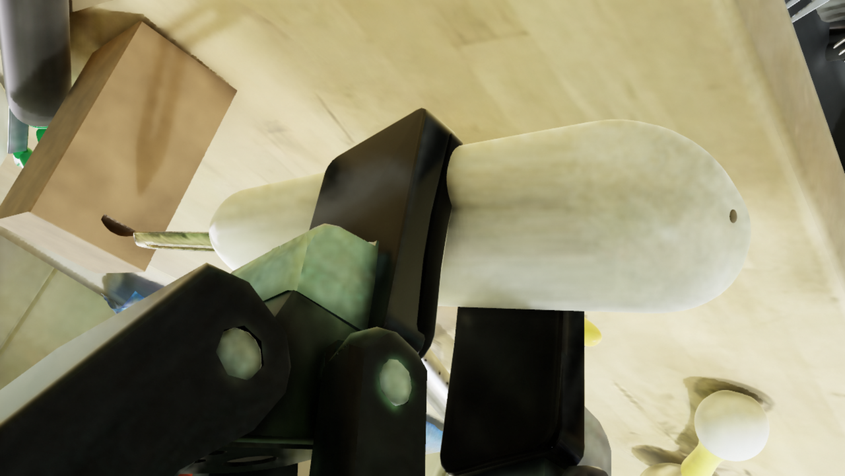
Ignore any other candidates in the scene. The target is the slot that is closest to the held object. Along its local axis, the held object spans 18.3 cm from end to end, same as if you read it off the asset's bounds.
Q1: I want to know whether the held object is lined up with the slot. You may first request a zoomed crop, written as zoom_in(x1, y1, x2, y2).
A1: zoom_in(80, 180, 200, 300)
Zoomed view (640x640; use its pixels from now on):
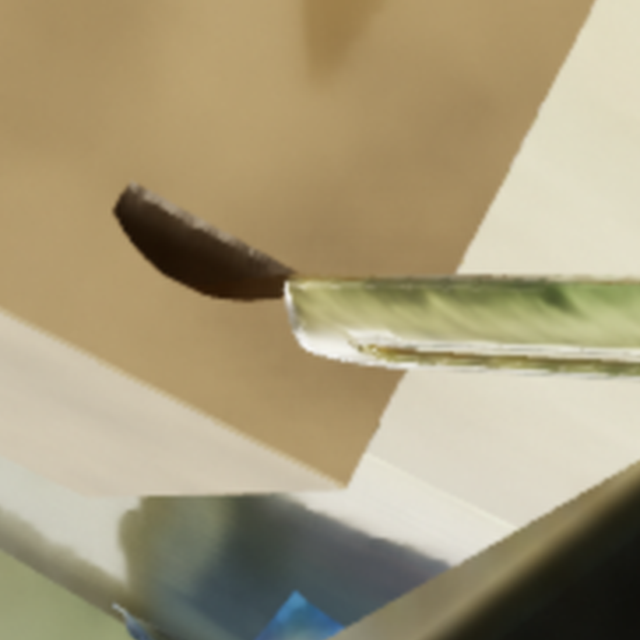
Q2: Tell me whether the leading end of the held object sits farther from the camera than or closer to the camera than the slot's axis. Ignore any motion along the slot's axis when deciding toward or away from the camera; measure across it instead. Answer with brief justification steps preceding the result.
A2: Leading end at x=311, y=344, slot at x=198, y=255
Gap along the axis ≈ 8.4 mm
Pushed straight in, it lands at x=255, y=350
Its miss has a component of 42.1 px farther from the camera
Scale that way ≈ 17.82 px/mm
Offset = 42.1 / 17.82 = 2.4 mm
Answer: farther
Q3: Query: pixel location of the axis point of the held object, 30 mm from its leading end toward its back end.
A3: x=539, y=329
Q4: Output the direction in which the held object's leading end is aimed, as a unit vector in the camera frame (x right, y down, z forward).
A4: [-0.66, 0.03, 0.75]
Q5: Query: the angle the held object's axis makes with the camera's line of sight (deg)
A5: 21°
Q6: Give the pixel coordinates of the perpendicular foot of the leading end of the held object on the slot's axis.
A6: x=254, y=247
